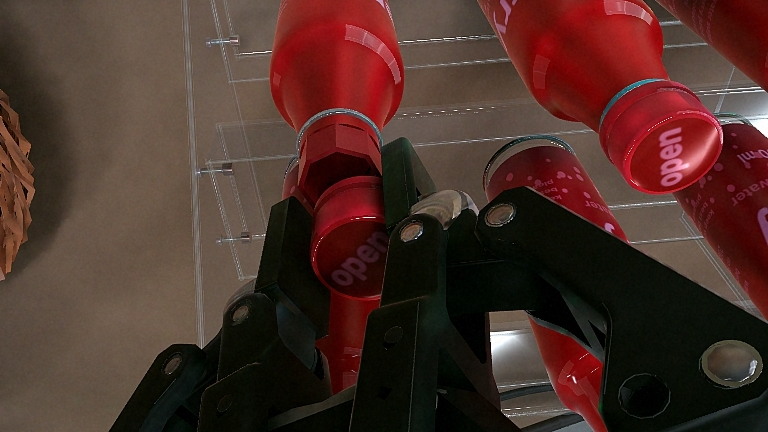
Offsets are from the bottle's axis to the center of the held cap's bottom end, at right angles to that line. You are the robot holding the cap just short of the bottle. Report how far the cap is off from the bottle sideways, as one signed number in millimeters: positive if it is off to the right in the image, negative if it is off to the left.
+6.3 mm
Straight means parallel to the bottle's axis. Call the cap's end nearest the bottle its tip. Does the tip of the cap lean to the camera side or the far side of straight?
It leans to the far side, by 6°.
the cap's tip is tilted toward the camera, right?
no
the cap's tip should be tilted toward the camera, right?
yes
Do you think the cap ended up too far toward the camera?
No
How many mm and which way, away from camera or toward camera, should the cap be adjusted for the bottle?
6.9 mm toward the camera.
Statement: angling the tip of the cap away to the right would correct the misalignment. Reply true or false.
false
